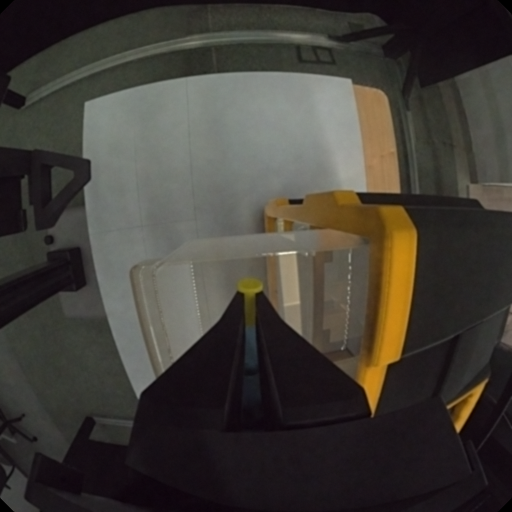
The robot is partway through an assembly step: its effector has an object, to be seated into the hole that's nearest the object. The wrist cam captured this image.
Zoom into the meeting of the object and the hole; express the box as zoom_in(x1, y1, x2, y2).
zoom_in(180, 230, 350, 400)
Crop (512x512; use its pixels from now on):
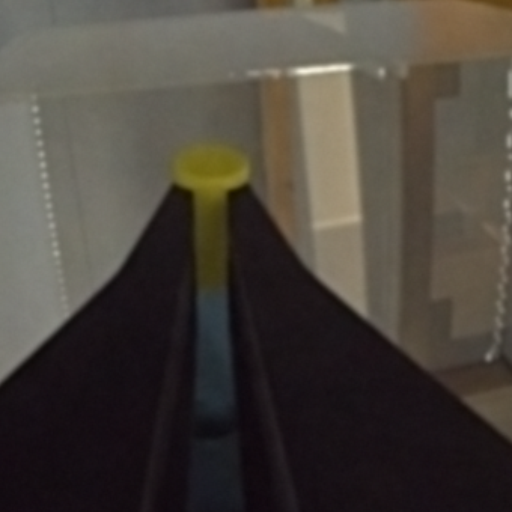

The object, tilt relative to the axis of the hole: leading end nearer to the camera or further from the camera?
further

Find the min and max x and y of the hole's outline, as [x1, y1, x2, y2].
[174, 399, 241, 440]

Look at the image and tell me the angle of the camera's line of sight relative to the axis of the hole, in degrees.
51.7°

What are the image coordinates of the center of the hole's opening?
(208, 419)

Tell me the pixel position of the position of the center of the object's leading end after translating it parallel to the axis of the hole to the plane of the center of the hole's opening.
(214, 400)

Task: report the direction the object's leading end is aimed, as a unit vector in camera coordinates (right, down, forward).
[-0.03, 0.93, 0.37]

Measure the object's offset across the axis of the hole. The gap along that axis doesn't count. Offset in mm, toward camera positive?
-5.6 mm

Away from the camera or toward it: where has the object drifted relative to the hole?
Away from it

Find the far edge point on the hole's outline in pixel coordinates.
(206, 399)

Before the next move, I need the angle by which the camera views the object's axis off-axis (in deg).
52.1°

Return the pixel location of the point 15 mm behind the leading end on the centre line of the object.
(209, 211)

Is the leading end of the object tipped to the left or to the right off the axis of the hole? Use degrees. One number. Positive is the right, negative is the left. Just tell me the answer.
-3.7

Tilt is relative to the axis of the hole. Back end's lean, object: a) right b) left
a

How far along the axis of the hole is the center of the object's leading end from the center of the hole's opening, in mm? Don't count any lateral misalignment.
24.2 mm
